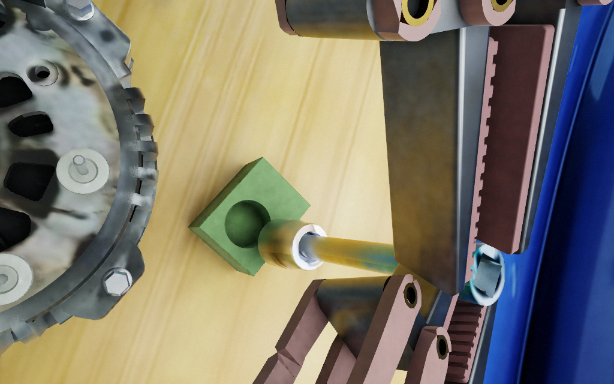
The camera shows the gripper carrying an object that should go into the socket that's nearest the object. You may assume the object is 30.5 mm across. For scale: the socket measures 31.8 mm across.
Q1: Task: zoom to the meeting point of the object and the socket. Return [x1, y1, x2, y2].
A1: [180, 94, 470, 384]
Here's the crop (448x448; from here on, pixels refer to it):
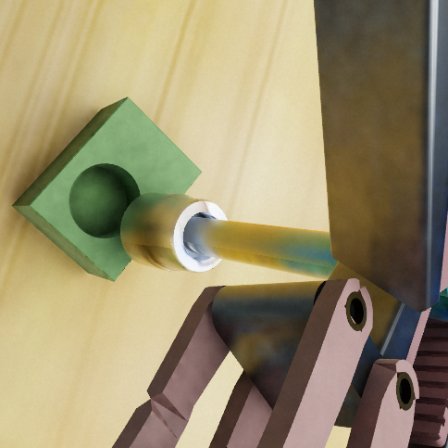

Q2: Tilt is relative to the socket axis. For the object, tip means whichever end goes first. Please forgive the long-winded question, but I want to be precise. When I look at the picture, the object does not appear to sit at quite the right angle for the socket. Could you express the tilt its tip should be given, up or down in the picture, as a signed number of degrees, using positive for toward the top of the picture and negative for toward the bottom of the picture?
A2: -2.4°

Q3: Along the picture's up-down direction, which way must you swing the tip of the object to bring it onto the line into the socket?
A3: Downward

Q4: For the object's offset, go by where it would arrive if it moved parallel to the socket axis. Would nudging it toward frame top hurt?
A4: No

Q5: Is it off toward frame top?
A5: No

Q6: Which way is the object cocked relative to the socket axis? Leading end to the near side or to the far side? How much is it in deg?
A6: 9.8° to the near side

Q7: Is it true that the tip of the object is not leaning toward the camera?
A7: No

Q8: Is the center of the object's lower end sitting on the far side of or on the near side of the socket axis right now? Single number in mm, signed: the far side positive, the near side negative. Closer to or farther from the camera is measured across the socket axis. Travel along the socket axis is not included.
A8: 16.5

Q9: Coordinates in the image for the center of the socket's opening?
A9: [105, 200]

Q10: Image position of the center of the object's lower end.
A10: [151, 228]

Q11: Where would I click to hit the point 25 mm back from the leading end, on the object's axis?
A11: [185, 233]

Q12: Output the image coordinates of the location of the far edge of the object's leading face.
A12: [181, 229]

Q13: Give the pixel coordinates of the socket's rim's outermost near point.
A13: [68, 199]

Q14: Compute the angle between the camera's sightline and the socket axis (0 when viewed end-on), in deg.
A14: 18.1

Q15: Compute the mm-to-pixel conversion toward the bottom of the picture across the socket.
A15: 2.4

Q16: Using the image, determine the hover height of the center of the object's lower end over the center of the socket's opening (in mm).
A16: 12.1

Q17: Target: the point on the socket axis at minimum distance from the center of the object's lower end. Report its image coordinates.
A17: [115, 200]

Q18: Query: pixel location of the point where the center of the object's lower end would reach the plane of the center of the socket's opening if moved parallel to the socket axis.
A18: [140, 228]
